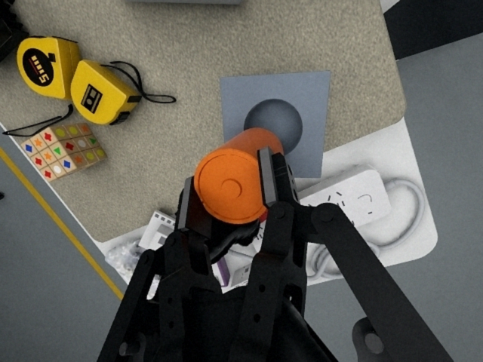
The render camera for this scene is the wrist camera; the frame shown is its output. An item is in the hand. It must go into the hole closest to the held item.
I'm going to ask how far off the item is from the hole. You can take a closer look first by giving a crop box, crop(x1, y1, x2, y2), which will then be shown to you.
crop(200, 40, 350, 190)
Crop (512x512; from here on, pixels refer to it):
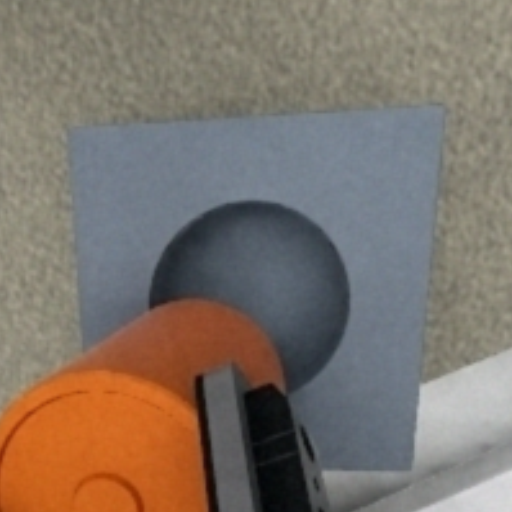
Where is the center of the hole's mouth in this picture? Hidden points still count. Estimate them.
(246, 307)
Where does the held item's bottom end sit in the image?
(194, 389)
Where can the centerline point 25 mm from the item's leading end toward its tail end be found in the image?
(174, 416)
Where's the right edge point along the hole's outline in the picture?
(349, 309)
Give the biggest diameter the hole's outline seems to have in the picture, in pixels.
204
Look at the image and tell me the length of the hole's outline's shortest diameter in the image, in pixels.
197
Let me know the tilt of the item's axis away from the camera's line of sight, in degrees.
18
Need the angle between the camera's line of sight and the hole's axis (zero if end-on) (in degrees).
8
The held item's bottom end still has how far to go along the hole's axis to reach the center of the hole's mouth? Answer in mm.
Can't tell exactly when looking along the axis: roughly 0 to 16 mm. A look from the side would settle it.
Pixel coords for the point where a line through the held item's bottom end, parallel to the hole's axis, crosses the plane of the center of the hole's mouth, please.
(196, 384)
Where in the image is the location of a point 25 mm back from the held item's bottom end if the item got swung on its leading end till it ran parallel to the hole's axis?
(184, 414)
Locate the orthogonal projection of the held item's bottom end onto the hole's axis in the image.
(246, 310)
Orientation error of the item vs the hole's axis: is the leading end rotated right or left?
Right
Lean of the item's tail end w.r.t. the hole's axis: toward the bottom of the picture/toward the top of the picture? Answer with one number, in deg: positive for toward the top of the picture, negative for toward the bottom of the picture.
-1
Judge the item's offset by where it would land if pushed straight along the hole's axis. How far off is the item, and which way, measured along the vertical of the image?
21.5 mm toward the bottom
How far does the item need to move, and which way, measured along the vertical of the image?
21.5 mm toward the top
